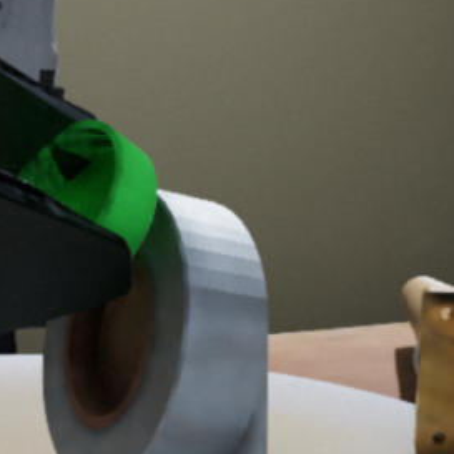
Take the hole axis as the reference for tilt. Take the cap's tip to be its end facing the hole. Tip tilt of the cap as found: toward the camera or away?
As found, the tip is tilted 14° away from the camera.
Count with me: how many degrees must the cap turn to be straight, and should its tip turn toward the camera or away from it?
14 degrees, toward the camera.
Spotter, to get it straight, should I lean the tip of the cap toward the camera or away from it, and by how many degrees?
Toward the camera, 14°
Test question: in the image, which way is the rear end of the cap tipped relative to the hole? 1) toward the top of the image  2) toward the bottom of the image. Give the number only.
1
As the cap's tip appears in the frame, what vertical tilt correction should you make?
Tip tilted up
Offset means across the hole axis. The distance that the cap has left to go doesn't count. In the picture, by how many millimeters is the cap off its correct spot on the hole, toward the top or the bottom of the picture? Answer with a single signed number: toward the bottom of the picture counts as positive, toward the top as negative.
-22 mm
